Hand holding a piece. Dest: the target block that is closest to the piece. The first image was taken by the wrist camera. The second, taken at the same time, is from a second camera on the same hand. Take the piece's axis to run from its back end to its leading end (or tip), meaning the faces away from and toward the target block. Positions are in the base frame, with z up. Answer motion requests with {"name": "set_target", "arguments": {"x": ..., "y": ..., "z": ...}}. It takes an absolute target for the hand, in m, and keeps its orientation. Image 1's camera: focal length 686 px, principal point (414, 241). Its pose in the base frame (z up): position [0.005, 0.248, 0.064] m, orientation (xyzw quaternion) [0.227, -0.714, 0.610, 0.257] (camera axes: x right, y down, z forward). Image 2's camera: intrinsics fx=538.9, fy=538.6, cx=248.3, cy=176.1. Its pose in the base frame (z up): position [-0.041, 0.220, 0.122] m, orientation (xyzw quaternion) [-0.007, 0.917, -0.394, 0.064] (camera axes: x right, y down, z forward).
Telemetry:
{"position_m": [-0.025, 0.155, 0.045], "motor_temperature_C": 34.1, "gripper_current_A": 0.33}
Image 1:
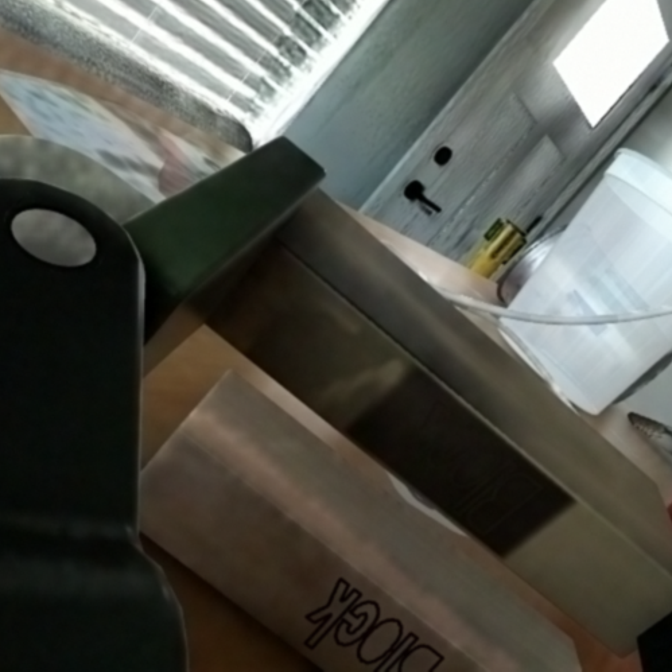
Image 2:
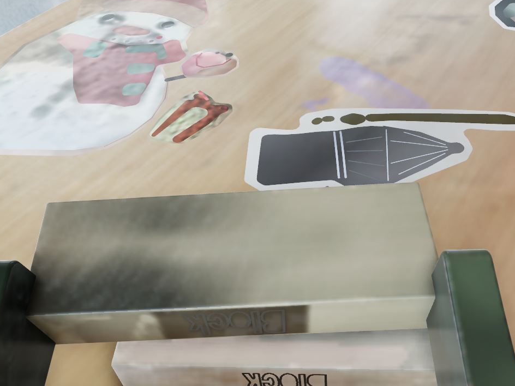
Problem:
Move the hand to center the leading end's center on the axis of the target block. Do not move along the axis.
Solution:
{"name": "set_target", "arguments": {"x": -0.033, "y": 0.155, "z": 0.045}}

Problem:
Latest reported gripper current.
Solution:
0.33 A

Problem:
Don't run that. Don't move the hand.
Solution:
{"name": "set_target", "arguments": {"x": -0.025, "y": 0.155, "z": 0.045}}
